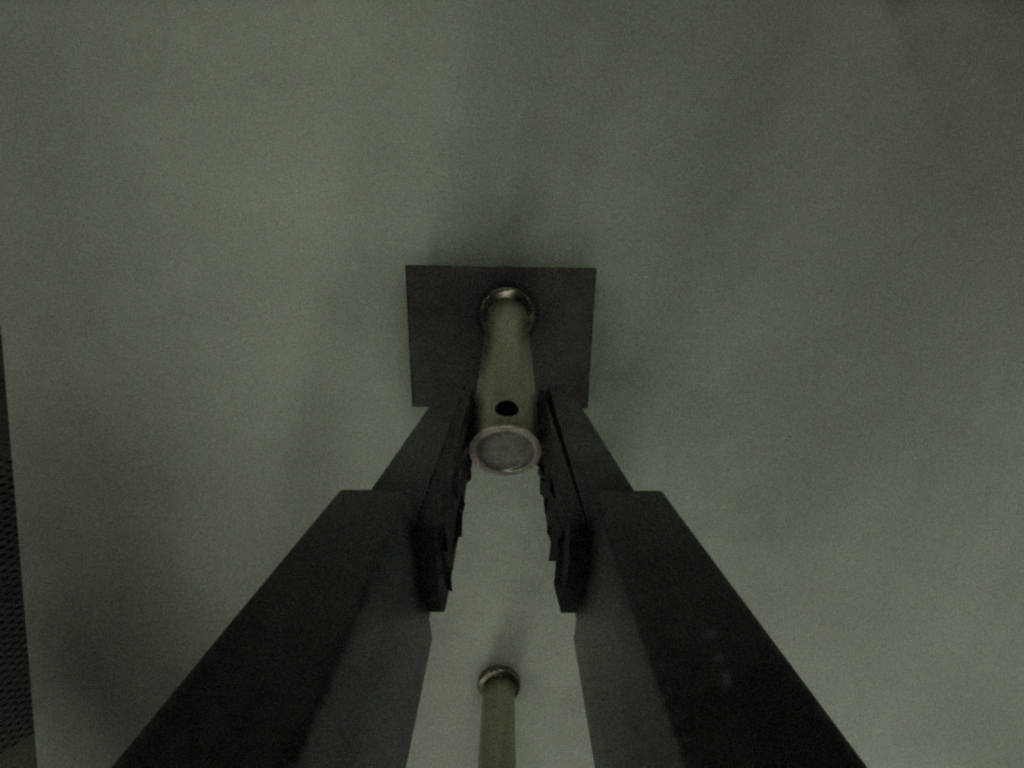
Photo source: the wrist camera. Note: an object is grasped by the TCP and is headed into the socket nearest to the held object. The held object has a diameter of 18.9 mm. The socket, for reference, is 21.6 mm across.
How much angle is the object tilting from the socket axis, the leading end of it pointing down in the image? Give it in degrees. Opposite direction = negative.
-25

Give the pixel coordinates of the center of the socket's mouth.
(507, 314)

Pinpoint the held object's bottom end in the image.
(507, 313)

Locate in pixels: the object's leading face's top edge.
(507, 286)

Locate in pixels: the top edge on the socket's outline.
(507, 285)

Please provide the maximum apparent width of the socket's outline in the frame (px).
57 px

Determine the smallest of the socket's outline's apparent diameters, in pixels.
55 px

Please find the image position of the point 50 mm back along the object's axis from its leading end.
(506, 405)

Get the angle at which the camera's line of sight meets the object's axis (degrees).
23°

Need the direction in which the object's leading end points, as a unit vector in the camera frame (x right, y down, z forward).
[-0.01, -0.59, 0.81]

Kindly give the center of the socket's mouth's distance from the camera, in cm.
12.4 cm

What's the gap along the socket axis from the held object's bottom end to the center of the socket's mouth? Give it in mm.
Unclear when looking along the axis: roughly 8 to 22 mm. A look from the side would settle it.

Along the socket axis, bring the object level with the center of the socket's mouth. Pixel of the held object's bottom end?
(507, 314)
